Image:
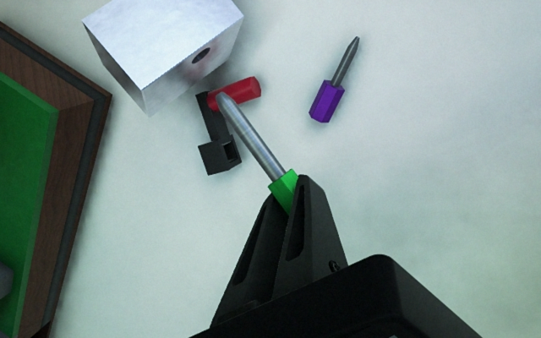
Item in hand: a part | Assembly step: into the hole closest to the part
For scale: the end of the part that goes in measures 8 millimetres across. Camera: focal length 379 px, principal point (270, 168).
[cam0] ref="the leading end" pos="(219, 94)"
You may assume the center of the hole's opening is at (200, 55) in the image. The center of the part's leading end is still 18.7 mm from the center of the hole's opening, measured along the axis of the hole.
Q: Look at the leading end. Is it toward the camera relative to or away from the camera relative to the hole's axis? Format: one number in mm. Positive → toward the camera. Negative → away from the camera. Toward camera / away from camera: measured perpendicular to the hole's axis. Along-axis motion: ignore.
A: 1
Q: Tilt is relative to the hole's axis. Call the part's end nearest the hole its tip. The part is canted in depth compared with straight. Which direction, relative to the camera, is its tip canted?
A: Away from the camera
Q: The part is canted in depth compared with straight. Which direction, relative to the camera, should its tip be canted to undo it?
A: Toward the camera
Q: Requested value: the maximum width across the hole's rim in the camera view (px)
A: 24
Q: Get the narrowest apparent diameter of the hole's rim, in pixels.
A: 6
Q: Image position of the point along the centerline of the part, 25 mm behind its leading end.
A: (251, 138)
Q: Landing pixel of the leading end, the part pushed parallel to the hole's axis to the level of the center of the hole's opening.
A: (192, 62)
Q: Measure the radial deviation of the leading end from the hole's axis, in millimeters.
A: 5
